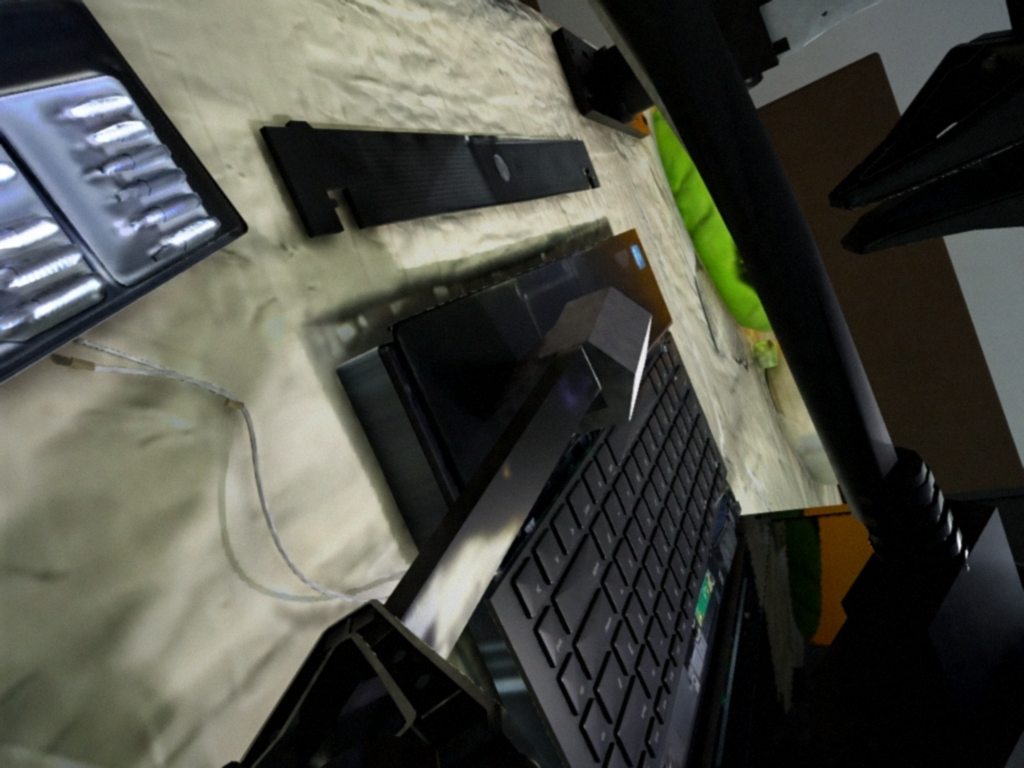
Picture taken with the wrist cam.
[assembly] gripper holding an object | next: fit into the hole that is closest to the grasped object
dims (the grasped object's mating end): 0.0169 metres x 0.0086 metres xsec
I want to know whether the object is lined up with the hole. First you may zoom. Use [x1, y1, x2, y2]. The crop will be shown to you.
[430, 270, 720, 560]
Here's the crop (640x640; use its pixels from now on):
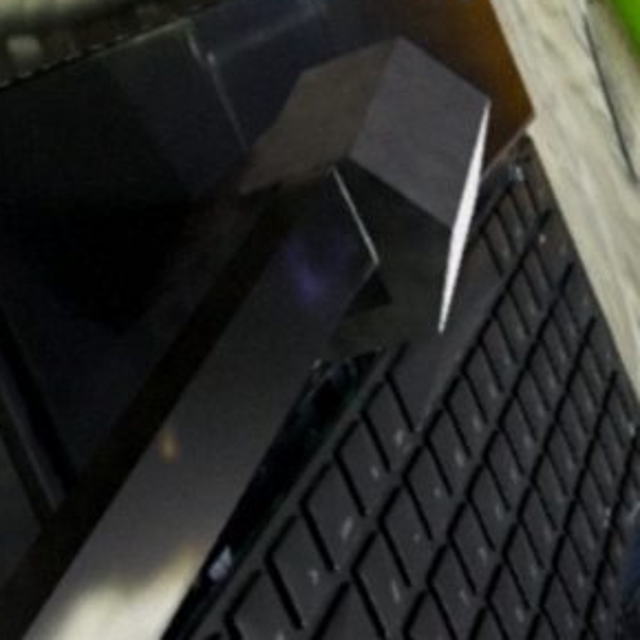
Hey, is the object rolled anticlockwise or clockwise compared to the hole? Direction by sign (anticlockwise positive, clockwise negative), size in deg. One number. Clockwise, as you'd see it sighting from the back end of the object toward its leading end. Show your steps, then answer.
Across its leading end, its midline runs from (307, 170) to (358, 265)
Matched to the hole, that would run from (307, 171) to (358, 265)
So it's rolled about 1° clockwise
Answer: -1
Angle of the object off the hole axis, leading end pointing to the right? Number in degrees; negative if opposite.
7
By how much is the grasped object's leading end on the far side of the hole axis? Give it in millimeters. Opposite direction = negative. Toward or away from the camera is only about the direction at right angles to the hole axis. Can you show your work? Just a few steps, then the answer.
Leading end at (333, 219), hole at (340, 264)
Gap along the axis ≈ 7.5 mm
Pushed straight in, it lands at (343, 194)
Its miss has a component of 66.6 px nearer to the camera
Scale that way ≈ 5.67 px/mm
Offset = 66.6 / 5.67 = 11.7 mm
Answer: -11.7
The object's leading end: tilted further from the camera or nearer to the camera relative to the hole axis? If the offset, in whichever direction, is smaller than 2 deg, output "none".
nearer
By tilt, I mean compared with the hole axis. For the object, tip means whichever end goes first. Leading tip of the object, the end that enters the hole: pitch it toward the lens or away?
Away
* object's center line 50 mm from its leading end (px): (188, 451)
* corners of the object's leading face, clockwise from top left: (283, 176), (332, 164), (382, 261), (333, 270)
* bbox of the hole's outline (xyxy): [284, 204, 395, 321]
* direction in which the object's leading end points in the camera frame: [0.42, -0.58, 0.70]
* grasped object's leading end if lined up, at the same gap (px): (330, 290)
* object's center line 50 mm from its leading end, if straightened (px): (249, 427)
